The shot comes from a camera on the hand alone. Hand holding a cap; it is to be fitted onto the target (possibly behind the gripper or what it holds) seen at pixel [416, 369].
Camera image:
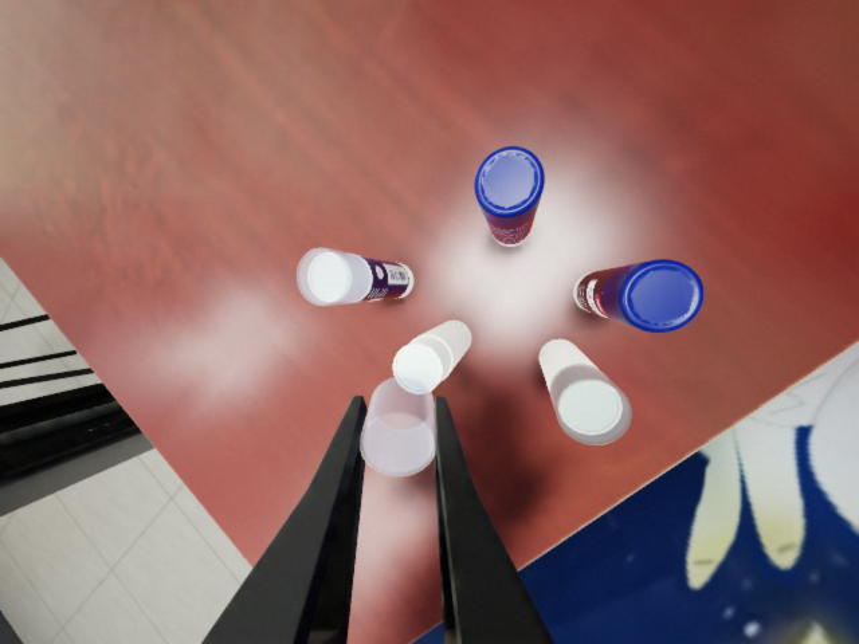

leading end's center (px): (402, 404)
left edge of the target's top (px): (392, 367)
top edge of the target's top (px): (416, 343)
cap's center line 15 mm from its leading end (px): (400, 428)
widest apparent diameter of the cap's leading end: 64 px
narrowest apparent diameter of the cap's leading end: 55 px
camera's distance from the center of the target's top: 14.1 cm
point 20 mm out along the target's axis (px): (401, 382)
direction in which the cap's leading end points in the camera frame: [-0.02, -0.30, 0.95]
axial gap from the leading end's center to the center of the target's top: 14 mm
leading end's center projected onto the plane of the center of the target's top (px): (413, 393)
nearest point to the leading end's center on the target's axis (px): (406, 377)
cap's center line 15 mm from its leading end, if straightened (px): (388, 419)
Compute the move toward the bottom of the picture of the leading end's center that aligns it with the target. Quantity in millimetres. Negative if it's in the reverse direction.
-11
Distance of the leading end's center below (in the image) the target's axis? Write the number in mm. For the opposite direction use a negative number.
11
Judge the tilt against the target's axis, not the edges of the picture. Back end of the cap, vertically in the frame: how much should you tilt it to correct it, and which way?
11°, up
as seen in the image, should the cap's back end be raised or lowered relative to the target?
it should be raised.
